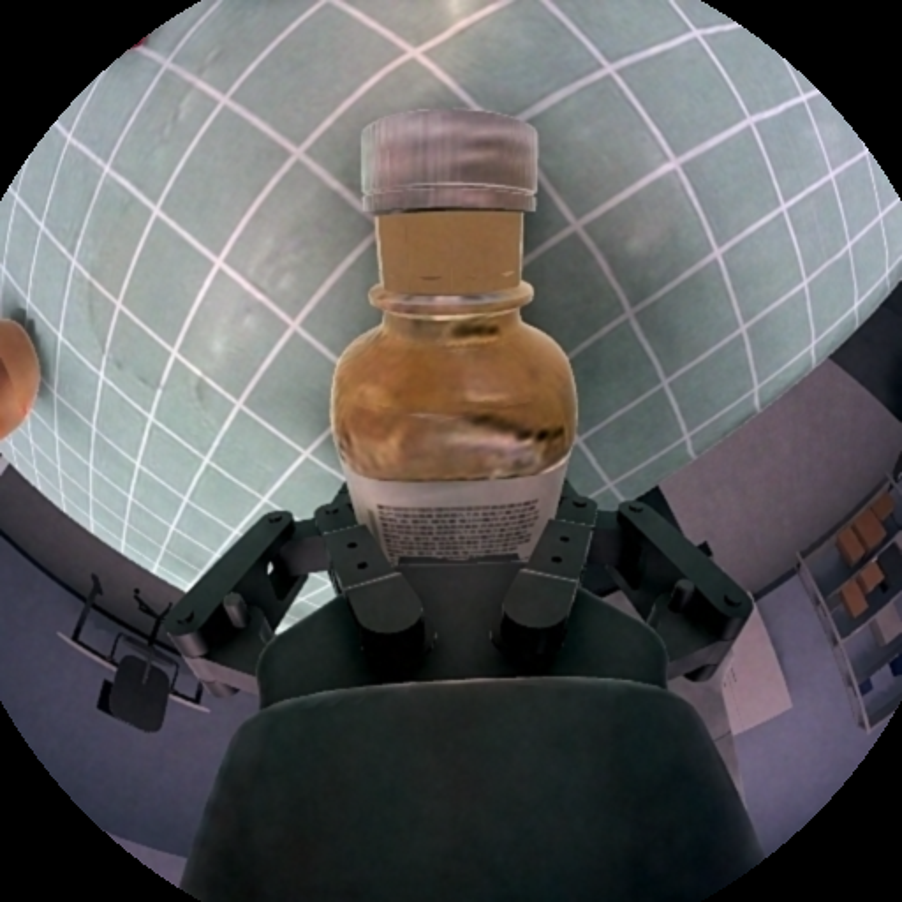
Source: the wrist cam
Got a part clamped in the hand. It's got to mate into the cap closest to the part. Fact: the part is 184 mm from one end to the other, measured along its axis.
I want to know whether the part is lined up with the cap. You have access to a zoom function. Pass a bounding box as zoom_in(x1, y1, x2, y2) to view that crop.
zoom_in(120, 120, 610, 610)
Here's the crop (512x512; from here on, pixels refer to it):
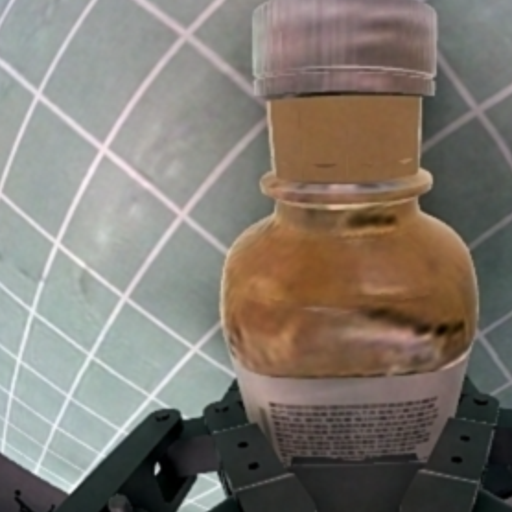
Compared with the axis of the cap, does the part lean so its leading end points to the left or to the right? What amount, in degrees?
1° left
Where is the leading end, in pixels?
(344, 95)
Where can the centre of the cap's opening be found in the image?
(344, 91)
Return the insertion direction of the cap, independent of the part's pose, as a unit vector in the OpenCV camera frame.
[0.00, -0.78, -0.63]
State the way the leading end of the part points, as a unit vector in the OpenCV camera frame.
[-0.02, -0.78, -0.62]
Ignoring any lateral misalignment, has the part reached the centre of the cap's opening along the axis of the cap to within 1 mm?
Yes
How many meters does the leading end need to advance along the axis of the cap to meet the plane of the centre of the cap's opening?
0.0009 m
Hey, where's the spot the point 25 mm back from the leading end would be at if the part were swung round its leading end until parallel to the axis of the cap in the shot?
(344, 194)
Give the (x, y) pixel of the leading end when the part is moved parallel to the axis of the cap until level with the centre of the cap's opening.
(344, 91)
